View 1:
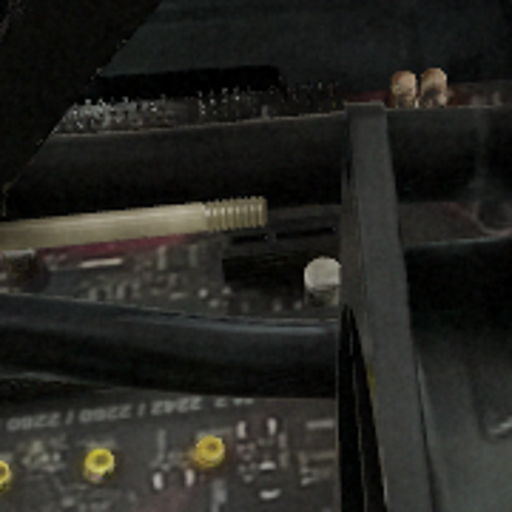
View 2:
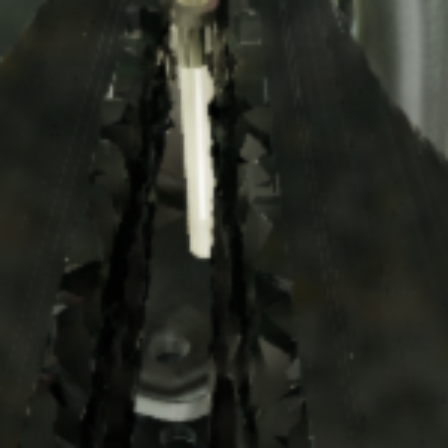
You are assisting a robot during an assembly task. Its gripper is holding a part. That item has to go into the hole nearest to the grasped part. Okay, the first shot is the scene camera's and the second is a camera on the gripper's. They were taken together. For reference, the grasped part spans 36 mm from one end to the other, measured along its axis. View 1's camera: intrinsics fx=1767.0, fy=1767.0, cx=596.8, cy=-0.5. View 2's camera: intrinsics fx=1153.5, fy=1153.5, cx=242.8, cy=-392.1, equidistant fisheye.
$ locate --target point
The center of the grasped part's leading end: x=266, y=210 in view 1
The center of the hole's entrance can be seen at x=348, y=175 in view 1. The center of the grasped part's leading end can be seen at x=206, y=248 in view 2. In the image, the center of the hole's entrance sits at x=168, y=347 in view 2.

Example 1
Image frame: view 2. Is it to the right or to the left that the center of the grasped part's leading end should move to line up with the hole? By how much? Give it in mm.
left, 5 mm
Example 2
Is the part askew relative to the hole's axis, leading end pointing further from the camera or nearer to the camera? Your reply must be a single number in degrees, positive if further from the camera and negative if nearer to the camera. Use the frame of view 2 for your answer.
0
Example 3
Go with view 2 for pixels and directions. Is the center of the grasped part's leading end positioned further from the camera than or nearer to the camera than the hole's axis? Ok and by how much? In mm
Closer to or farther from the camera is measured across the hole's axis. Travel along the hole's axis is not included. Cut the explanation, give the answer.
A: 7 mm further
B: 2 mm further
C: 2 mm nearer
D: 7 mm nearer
A
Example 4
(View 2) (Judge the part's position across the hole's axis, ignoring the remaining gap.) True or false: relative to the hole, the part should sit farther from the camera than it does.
False
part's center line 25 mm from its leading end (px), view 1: x=31, y=234
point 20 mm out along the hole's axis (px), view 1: x=157, y=193
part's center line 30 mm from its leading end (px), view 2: x=195, y=44
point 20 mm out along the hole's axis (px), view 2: x=158, y=235
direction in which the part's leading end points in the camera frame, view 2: [0.02, 0.95, 0.32]
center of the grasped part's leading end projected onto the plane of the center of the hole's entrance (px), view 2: x=208, y=296
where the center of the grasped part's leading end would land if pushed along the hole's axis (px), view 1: x=347, y=202
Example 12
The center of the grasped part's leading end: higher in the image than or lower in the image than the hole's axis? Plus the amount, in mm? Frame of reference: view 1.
lower, 3 mm
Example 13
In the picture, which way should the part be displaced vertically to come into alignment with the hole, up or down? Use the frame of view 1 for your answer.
Up
